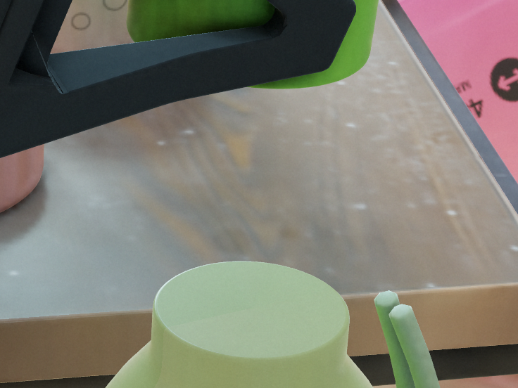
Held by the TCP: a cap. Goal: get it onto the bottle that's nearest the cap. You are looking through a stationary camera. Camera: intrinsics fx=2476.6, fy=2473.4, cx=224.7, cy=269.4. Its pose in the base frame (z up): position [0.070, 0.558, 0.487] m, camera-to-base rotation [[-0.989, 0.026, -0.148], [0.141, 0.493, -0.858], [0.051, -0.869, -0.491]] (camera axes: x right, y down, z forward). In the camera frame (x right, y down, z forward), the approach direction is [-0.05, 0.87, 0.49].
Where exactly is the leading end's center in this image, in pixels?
(247, 38)
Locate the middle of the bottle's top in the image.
(251, 307)
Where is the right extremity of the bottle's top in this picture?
(350, 314)
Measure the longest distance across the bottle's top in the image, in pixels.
197
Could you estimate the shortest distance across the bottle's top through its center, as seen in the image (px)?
99
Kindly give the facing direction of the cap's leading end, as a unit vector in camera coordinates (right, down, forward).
[-0.12, 0.87, 0.47]
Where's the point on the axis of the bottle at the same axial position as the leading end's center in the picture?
(269, 35)
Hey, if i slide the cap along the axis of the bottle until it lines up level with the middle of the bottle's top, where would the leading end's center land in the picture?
(231, 311)
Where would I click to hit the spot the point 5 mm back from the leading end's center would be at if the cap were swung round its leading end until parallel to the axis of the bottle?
(249, 15)
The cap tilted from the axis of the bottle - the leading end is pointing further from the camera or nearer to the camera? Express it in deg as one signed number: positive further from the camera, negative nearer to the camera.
-1
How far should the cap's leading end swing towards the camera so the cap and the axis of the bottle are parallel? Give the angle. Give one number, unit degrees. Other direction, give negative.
-1
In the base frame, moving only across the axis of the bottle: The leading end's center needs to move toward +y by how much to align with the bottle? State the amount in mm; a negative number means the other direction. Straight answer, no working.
-1
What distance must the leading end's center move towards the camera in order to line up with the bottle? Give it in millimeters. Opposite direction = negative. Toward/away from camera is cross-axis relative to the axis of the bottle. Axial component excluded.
-2
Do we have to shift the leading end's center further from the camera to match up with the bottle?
Yes
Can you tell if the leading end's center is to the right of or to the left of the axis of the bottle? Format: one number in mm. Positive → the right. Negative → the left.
-4
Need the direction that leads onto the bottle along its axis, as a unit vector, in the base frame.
[0.00, 0.00, -1.00]
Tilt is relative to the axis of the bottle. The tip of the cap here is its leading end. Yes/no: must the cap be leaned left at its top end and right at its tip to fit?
yes
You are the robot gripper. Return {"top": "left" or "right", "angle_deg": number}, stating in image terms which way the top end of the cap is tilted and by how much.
{"top": "right", "angle_deg": 4}
